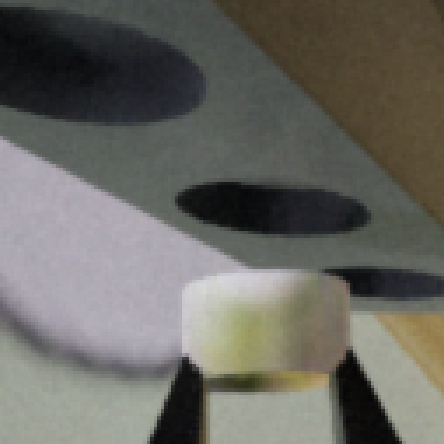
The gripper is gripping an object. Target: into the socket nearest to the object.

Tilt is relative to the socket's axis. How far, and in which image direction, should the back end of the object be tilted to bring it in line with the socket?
7° to the left

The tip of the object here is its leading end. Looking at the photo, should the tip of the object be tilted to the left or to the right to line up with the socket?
To the right.

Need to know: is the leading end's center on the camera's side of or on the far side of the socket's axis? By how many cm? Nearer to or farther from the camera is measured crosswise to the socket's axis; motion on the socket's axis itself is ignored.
0.0 cm

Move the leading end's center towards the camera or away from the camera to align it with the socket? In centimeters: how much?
0.0 cm

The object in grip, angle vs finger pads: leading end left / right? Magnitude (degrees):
0°

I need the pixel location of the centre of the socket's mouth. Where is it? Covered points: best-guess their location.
(273, 211)

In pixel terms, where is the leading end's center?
(265, 289)

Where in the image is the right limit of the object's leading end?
(347, 287)

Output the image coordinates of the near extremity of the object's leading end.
(266, 270)

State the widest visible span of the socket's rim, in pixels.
196

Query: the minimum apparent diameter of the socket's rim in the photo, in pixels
53

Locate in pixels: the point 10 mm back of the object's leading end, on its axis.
(268, 375)

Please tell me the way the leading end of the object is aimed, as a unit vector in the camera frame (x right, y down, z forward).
[-0.04, -0.94, 0.35]

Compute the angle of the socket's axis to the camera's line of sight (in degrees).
74

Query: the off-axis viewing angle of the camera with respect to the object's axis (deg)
77

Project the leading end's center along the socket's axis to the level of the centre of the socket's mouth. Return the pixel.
(272, 211)
